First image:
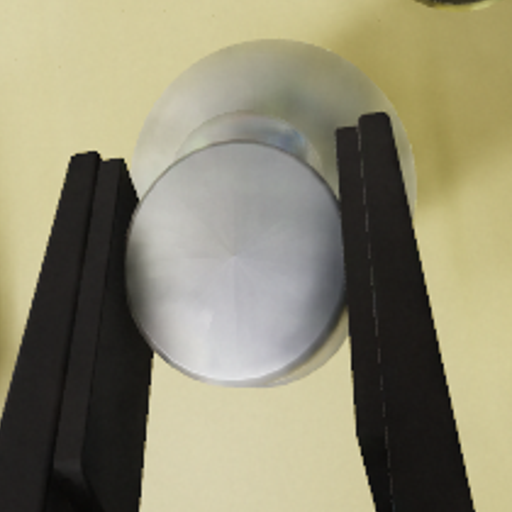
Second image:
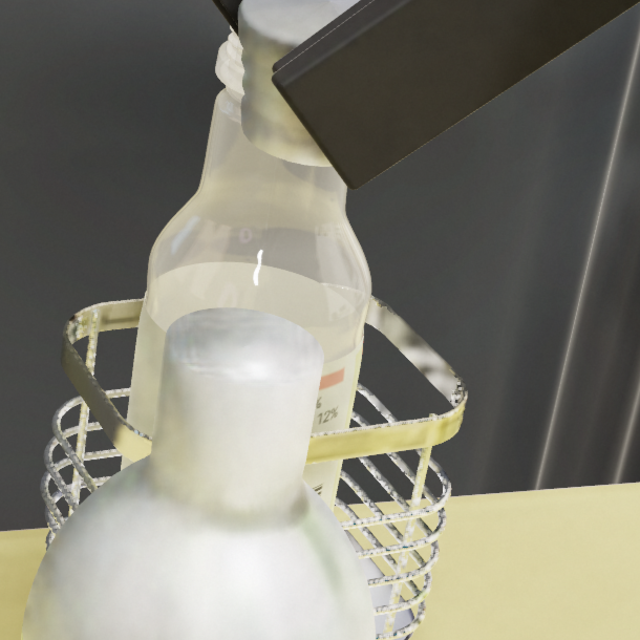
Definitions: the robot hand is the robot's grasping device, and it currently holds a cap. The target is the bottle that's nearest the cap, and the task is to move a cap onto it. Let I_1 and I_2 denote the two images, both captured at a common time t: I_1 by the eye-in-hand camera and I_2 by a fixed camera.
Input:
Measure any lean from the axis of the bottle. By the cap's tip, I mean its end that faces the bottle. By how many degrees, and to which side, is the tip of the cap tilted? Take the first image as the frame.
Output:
4.0° to the right
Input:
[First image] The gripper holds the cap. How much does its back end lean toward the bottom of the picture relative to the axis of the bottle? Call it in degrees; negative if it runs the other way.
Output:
-10.1
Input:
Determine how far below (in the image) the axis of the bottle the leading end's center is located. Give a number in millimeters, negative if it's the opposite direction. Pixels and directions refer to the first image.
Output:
10.4
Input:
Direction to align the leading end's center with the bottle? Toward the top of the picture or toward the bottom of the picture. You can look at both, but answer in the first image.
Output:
up
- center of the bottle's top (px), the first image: [243, 189]
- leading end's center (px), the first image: [262, 273]
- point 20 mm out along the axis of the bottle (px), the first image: [230, 192]
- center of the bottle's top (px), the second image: [244, 346]
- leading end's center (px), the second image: [329, 127]
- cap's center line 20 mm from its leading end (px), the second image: [329, 15]
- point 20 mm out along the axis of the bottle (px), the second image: [261, 241]
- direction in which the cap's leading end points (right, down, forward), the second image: [0.04, 0.84, 0.55]
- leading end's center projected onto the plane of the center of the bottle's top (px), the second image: [295, 328]
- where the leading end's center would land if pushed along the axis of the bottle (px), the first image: [282, 252]
